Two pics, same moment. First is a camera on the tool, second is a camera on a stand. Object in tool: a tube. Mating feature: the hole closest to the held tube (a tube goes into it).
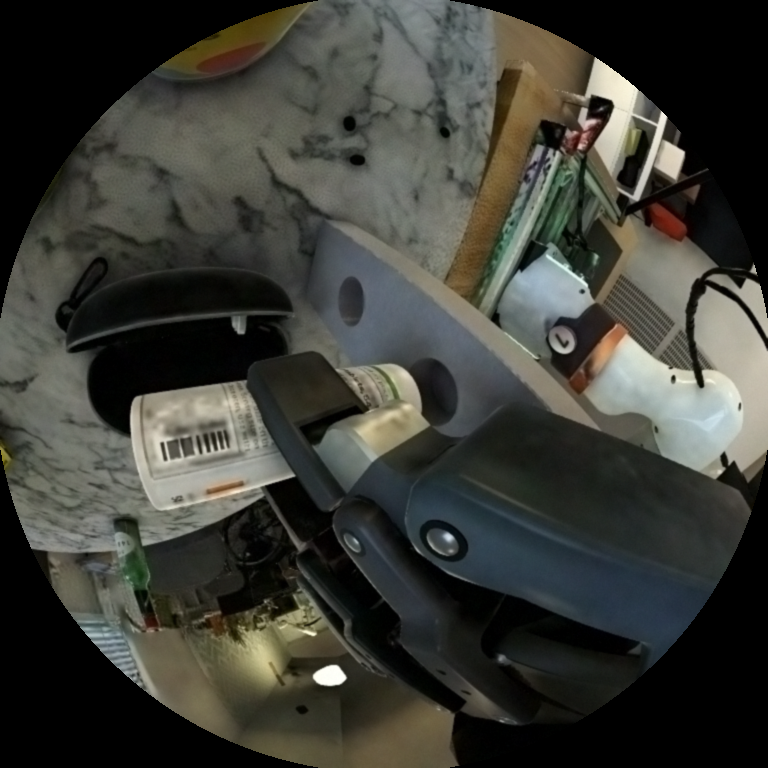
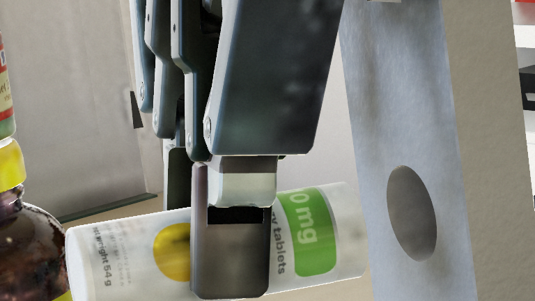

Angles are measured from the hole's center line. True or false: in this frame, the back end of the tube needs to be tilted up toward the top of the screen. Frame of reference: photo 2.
False
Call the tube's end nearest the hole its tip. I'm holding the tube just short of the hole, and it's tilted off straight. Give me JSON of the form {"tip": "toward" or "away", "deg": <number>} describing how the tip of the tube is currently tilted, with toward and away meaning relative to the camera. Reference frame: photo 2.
{"tip": "toward", "deg": 5.9}
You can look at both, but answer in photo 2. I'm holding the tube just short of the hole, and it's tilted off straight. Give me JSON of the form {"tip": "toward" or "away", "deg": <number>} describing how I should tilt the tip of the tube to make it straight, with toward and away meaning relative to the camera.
{"tip": "away", "deg": 5.9}
